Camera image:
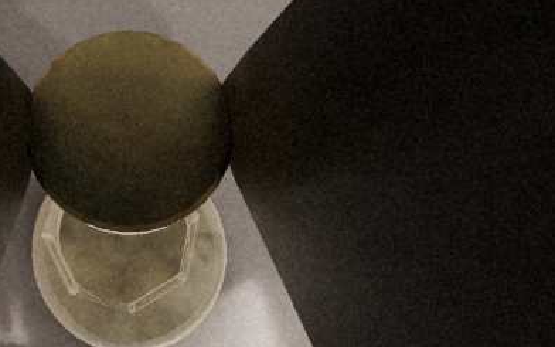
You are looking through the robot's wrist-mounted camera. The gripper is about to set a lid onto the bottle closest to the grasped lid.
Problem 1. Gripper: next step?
Swing the lid's back end 3° left and 7° toward the top of the picture, pivoting on its bottom. Shift the lid 0.2 cm left and 1.6 cm toward the bottom of the picture. Then guide it straight on.
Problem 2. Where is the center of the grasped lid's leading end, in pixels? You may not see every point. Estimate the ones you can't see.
(127, 136)
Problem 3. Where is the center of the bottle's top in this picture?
(119, 225)
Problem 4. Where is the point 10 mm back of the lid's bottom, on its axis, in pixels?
(127, 122)
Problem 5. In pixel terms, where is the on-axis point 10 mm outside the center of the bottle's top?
(116, 215)
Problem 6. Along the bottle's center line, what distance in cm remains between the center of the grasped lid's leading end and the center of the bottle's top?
Can't tell exactly when looking along the axis: probably 0.7 to 1.8 cm. A look from the side would settle it.
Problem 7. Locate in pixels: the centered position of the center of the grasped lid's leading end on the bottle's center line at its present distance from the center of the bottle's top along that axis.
(116, 217)
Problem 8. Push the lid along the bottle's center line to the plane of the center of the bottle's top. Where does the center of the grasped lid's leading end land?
(129, 150)
